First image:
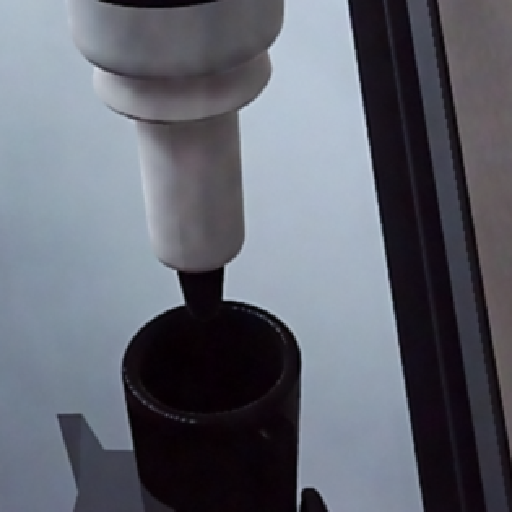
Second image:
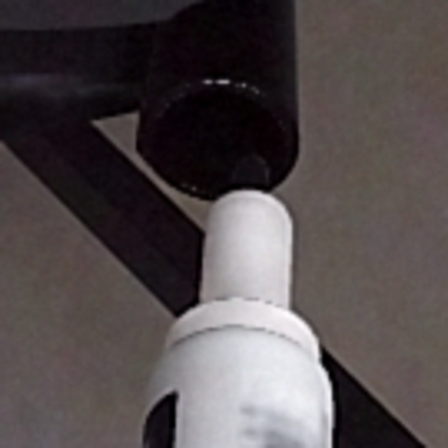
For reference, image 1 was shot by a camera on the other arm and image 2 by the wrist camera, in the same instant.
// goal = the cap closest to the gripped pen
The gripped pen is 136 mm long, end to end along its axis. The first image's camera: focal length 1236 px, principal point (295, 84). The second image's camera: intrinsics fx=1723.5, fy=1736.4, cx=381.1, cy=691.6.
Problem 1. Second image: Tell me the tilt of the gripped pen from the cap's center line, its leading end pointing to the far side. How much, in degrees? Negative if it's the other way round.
1

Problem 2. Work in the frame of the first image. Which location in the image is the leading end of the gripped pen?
(205, 317)

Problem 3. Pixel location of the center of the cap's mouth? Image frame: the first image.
(211, 357)

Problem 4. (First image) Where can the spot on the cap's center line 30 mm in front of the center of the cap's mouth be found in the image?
(192, 22)

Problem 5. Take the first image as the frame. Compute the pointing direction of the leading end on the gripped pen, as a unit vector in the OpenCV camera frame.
[0.03, 0.86, 0.51]

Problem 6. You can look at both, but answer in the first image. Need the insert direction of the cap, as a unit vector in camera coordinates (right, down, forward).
[0.01, 0.86, 0.51]

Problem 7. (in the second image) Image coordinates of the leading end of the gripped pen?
(251, 159)

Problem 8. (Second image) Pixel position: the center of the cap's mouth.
(219, 144)

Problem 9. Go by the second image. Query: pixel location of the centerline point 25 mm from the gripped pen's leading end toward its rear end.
(241, 373)

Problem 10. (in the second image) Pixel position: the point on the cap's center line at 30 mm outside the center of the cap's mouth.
(203, 410)

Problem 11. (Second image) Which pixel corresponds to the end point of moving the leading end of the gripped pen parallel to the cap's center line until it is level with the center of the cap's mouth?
(252, 146)

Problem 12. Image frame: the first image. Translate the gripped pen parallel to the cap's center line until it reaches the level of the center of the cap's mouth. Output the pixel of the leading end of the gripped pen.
(206, 332)

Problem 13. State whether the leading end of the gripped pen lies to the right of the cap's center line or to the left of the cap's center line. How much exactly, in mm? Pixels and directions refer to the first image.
0 mm

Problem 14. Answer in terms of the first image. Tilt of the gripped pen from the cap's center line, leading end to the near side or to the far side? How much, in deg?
0°

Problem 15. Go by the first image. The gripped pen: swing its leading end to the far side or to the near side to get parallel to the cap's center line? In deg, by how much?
0°
